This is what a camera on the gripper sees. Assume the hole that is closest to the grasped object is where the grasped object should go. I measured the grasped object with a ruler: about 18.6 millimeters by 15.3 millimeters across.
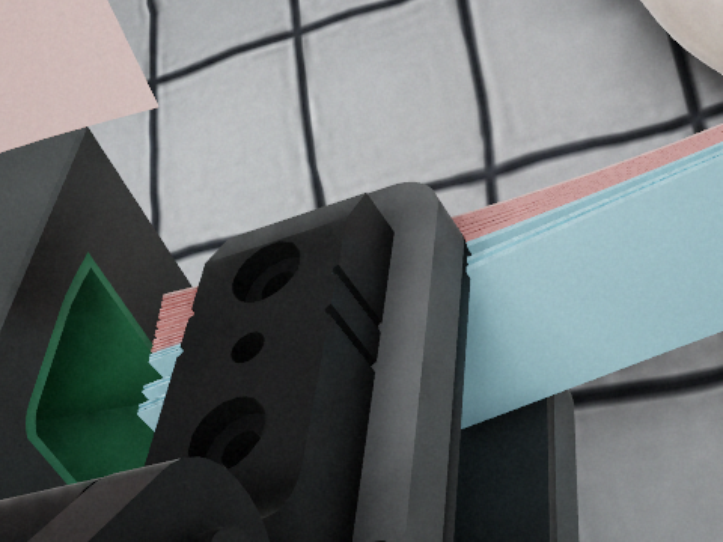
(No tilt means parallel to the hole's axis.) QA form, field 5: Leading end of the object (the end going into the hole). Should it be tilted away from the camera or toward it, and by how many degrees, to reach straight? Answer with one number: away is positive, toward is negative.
-3°

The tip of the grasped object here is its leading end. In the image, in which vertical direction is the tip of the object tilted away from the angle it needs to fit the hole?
Down

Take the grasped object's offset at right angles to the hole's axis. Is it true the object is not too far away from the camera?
No

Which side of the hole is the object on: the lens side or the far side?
the far side

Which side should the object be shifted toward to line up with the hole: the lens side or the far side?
the lens side
